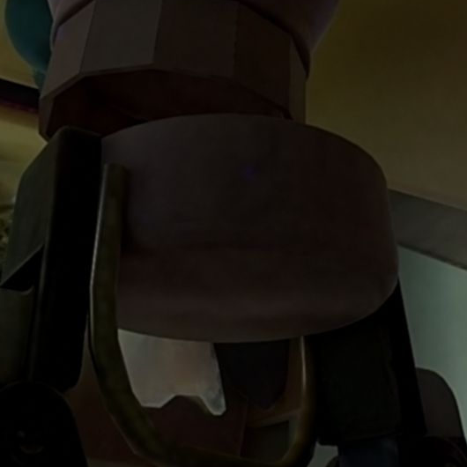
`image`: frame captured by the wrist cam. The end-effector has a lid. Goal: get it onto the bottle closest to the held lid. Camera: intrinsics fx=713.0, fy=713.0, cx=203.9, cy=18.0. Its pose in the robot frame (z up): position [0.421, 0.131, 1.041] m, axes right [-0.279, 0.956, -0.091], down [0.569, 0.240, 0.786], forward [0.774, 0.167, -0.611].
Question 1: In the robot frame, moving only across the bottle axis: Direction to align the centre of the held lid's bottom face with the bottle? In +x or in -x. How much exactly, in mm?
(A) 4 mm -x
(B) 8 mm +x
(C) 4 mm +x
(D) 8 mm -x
C
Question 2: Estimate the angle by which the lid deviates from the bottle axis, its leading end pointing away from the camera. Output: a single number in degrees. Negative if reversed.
1
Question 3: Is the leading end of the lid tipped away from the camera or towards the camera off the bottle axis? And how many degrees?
Away, 1°
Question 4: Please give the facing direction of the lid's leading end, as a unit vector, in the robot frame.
[0.03, -0.07, -1.00]
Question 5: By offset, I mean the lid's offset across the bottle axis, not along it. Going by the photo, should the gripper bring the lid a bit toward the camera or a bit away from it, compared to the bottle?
A bit away from the camera, 1 mm.
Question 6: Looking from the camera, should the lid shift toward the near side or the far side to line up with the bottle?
Far side
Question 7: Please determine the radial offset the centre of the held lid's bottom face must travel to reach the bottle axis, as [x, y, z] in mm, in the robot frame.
[3.9, -11.0, 0.0]
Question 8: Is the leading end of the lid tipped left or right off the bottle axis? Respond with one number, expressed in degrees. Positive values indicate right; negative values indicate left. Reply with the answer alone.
-5
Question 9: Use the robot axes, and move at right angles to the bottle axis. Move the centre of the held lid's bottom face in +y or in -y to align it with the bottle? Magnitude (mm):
-y, 11 mm
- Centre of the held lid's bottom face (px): (223, 193)
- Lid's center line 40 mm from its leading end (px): (225, 439)
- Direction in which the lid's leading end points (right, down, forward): [0.01, -0.78, 0.62]
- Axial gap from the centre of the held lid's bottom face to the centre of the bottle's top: 11 mm
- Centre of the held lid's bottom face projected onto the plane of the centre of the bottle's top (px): (227, 143)
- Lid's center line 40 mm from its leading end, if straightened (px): (204, 438)
